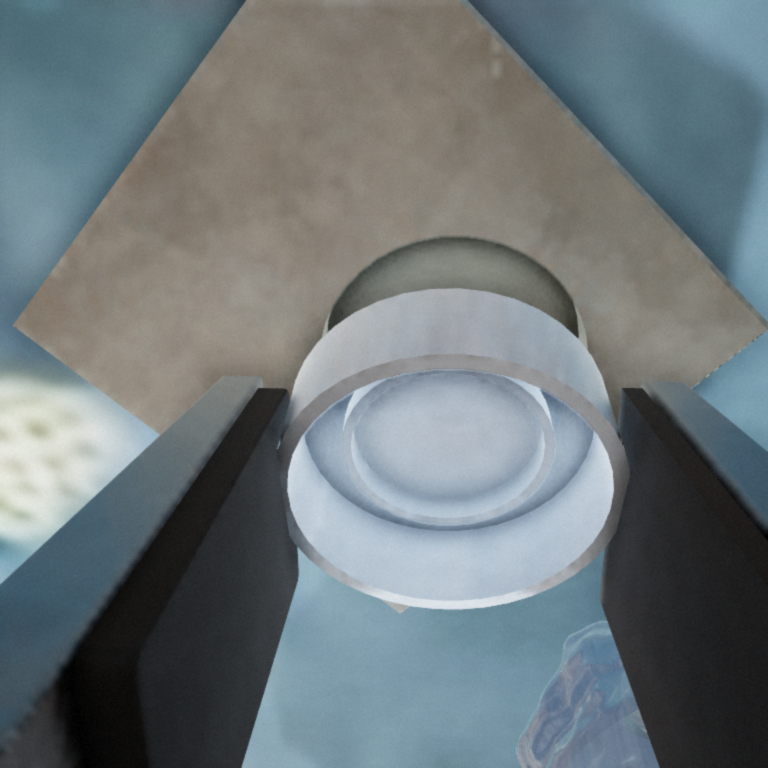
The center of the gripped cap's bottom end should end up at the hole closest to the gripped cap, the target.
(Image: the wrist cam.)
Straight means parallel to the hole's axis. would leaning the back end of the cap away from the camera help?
no
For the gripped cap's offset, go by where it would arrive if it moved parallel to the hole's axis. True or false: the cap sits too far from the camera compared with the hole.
False
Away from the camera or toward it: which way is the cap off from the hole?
toward
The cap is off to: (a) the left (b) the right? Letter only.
a
